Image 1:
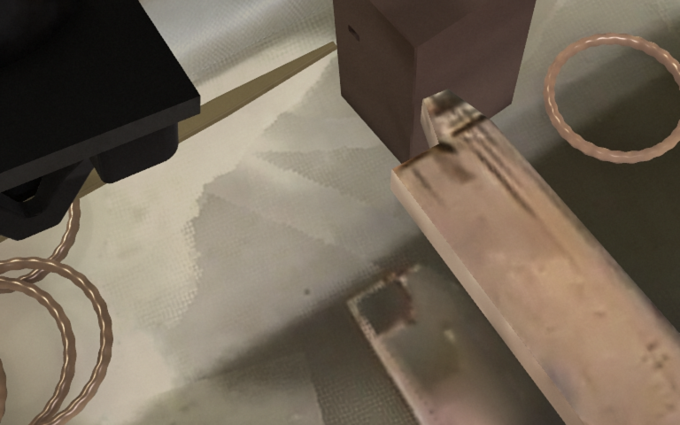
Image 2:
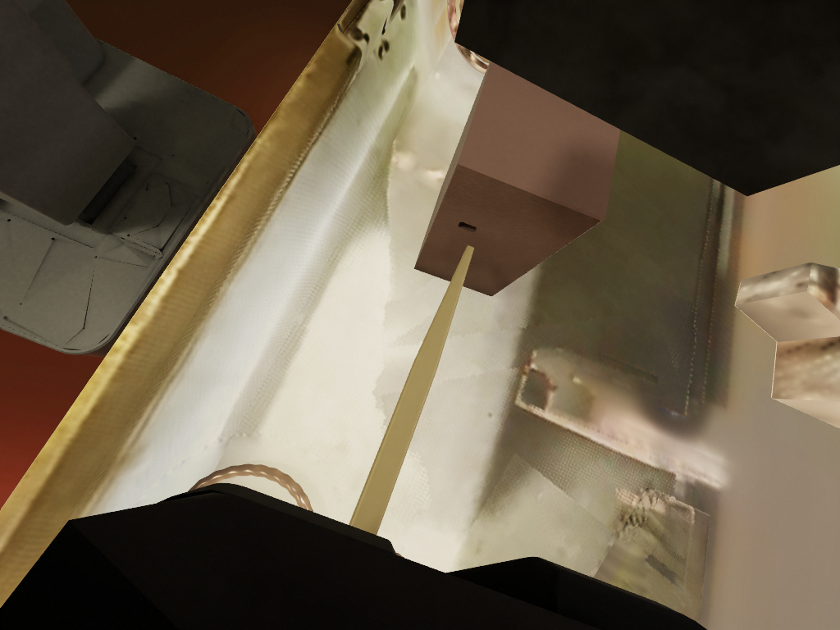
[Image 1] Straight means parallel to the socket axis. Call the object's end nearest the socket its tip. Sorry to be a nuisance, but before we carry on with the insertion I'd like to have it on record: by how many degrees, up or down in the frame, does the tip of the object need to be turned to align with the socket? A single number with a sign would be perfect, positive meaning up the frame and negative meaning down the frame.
+4°

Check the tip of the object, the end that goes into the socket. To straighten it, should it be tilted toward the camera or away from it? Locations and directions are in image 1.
Away from it

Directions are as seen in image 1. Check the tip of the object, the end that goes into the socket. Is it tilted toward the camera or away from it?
Toward the camera

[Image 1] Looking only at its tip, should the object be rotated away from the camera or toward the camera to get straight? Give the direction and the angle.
Away from the camera, 2°

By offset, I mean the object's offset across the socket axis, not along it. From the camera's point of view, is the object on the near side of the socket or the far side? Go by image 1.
The near side.
